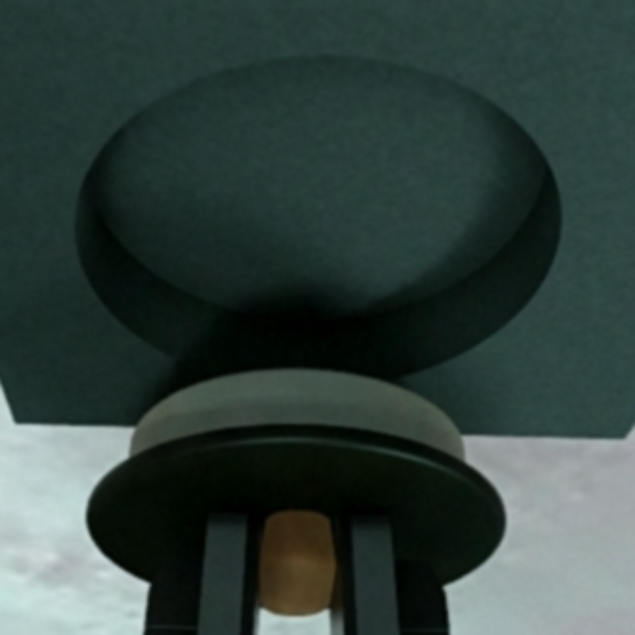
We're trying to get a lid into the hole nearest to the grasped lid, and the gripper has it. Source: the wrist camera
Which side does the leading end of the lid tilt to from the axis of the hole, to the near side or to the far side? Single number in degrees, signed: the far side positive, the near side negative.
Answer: -0.9
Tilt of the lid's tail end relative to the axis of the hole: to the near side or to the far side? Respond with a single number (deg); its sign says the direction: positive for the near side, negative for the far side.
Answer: -0.9
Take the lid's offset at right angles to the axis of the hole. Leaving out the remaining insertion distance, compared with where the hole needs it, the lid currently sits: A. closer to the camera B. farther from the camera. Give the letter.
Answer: B
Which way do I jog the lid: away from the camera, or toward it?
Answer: toward
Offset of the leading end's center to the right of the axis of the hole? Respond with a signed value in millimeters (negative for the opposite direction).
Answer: -3
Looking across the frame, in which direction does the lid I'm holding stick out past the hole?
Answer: To the left.
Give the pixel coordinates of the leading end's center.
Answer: [297, 457]
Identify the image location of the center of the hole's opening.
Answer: [318, 257]
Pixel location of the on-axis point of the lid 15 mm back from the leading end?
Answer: [296, 550]
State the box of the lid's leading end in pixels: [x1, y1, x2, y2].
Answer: [130, 366, 464, 525]
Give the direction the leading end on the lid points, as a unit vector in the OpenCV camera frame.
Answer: [0.00, -0.92, 0.40]
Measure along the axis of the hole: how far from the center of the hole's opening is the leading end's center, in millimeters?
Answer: 13 mm
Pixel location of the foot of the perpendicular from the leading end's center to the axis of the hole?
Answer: [320, 342]
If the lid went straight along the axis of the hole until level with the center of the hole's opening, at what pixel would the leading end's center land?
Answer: [296, 382]
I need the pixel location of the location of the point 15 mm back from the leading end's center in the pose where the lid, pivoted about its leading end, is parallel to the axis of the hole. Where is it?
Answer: [298, 550]
